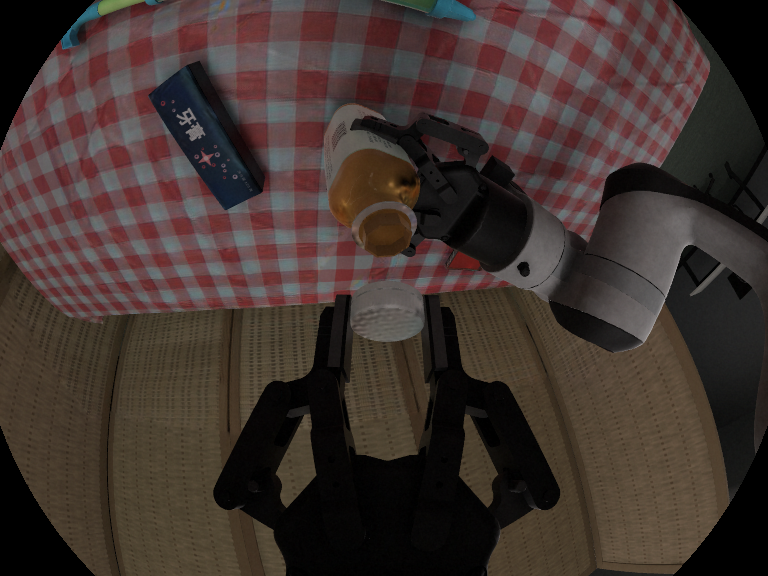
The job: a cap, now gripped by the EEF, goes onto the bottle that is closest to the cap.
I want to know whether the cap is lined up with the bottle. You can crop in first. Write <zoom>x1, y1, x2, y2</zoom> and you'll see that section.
<zoom>280, 200, 440, 360</zoom>
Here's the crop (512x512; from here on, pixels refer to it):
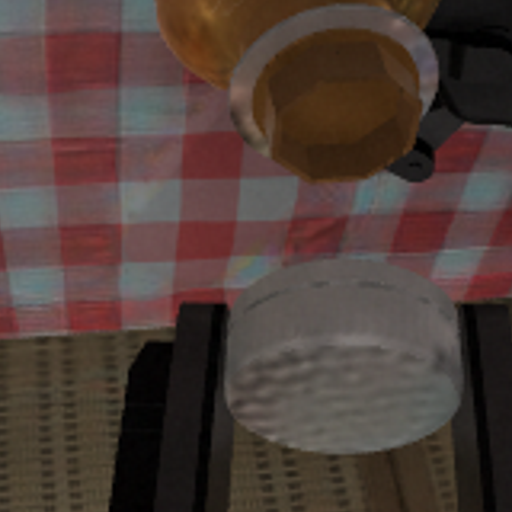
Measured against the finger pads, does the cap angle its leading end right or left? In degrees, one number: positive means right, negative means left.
0.0
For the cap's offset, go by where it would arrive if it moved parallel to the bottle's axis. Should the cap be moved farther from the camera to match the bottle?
Yes
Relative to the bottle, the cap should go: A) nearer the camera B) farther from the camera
B
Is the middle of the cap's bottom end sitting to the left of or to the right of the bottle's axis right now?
Left
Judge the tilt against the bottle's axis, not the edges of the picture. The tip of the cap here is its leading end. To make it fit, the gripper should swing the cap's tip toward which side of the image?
Left
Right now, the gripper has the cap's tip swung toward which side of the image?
Right
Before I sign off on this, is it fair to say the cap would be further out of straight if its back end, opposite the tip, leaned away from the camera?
No
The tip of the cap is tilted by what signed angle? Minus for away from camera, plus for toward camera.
-3.1°
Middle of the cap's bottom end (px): (343,328)
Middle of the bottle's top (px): (346,132)
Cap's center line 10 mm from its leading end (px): (343,385)
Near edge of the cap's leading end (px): (322,258)
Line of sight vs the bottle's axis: 46.4°
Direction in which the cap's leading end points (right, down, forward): [0.00, -0.80, 0.59]
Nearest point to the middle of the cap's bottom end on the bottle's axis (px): (403,330)
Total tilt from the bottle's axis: 11.3°
